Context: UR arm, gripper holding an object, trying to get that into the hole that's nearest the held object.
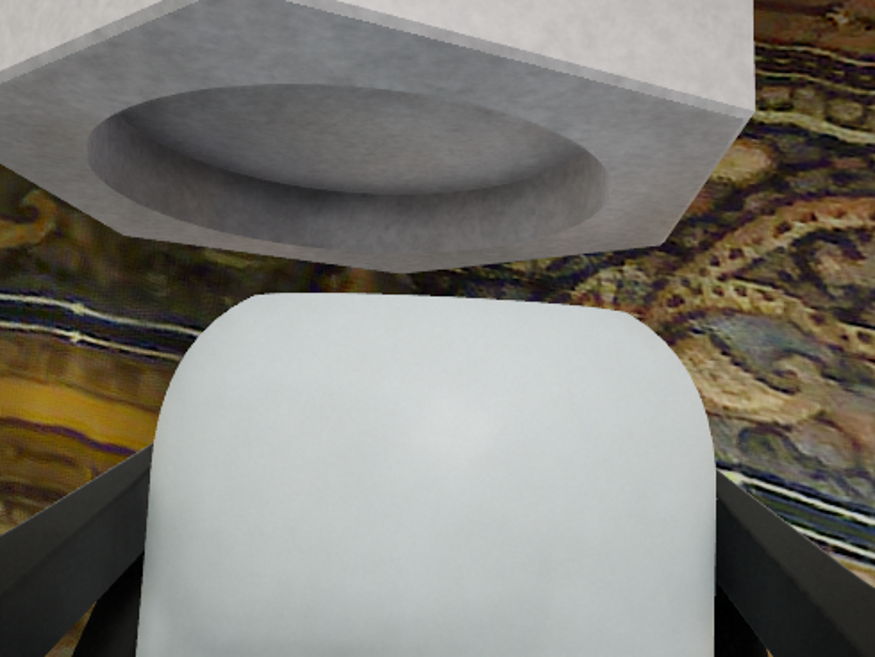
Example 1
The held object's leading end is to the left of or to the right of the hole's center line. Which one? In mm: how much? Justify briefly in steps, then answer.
Leading end at (439, 307), hole at (353, 192)
Gap along the axis ≈ 14.6 mm
Pushed straight in, it lands at (444, 197)
Its miss has a component of 91.0 px right
Scale that way ≈ 7.7 px/mm
Offset = 91.0 / 7.7 = 11.8 mm
So: Right, 11.8 mm
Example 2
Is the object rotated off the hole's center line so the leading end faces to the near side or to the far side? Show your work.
If it were straight, the object would be seen about 80° from end-on
It's seen about 87° from end-on
Its rear end leans 87 - 80 = 7° to the far side, so its leading end points to the near side
So: Near side
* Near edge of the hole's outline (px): (340, 85)
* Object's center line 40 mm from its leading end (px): (424, 625)
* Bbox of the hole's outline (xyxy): [85, 84, 609, 252]
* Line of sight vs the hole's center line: 73°
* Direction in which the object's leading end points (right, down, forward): [0.05, -1.00, 0.04]
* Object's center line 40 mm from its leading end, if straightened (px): (425, 636)
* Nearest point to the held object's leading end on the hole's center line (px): (346, 302)
